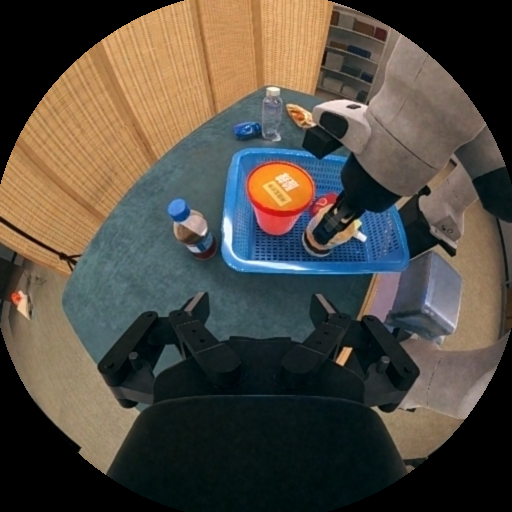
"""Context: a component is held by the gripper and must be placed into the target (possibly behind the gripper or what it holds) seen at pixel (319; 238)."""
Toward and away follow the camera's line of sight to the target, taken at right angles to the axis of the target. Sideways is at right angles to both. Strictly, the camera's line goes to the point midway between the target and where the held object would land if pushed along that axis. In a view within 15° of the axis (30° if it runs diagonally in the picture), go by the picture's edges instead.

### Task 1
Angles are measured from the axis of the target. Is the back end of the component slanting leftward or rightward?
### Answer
It slants rightward.
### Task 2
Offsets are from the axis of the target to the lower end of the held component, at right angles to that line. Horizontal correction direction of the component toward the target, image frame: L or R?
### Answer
R
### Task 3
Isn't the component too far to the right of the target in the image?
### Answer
No
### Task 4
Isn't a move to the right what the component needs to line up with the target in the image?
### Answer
Yes
